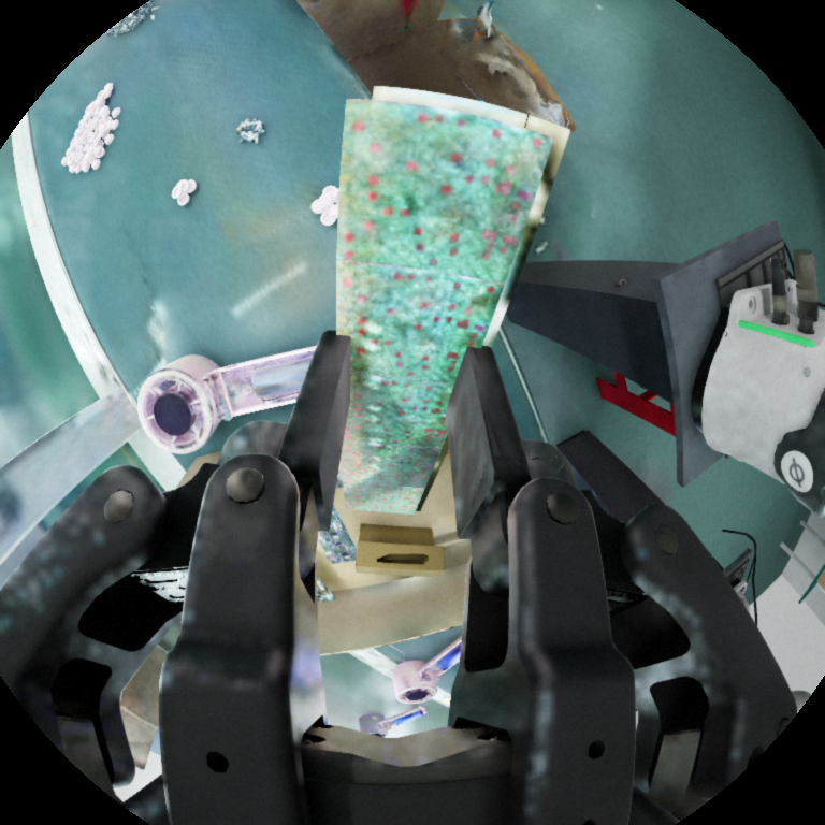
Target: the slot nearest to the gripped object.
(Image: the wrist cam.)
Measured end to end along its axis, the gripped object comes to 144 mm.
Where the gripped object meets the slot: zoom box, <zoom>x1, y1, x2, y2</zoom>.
<zoom>210, 290, 530, 610</zoom>
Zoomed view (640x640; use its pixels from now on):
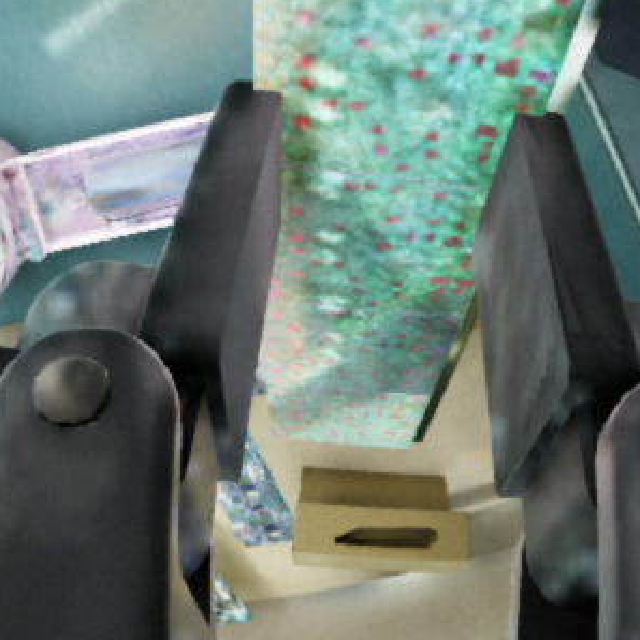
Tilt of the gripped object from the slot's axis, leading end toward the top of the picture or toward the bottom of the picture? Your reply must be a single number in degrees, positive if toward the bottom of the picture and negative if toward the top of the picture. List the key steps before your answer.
Leading end at (347, 436)
50 mm back along its center line: (369, 321)
If it were straight, that would be at (366, 327)
The difference has a component of 5.6 px toward the top of the picture
At about 5.44 px/mm, that's 5.6 / 5.44 = 1.0 mm
Its rear end leans asin(1.0 / 50) = 1° that way, so its leading end points toward the bottom of the picture
Answer: 1
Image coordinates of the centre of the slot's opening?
(386, 536)
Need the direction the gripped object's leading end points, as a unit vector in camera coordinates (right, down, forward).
[-0.14, 0.61, 0.78]
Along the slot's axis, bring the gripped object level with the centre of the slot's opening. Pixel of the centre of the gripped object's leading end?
(330, 531)
